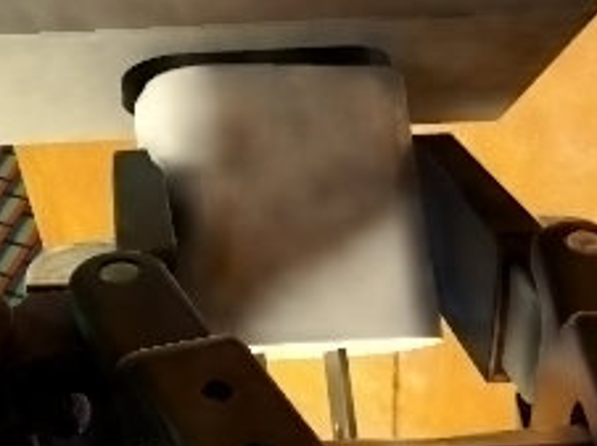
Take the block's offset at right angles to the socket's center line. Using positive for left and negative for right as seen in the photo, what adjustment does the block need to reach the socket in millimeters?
+2 mm
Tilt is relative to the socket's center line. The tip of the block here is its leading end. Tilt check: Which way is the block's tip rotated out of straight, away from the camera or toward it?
The tip is rotated 4° toward the camera.
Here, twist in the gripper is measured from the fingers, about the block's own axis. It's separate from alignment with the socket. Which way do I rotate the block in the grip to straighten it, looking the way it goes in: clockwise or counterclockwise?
counterclockwise
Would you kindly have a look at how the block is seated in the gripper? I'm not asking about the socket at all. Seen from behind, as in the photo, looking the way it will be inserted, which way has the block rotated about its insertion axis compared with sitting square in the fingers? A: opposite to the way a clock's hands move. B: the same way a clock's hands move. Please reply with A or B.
B
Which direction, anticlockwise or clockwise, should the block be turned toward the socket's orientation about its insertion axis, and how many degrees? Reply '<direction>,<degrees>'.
anticlockwise,10
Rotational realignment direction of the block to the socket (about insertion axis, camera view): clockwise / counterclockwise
counterclockwise
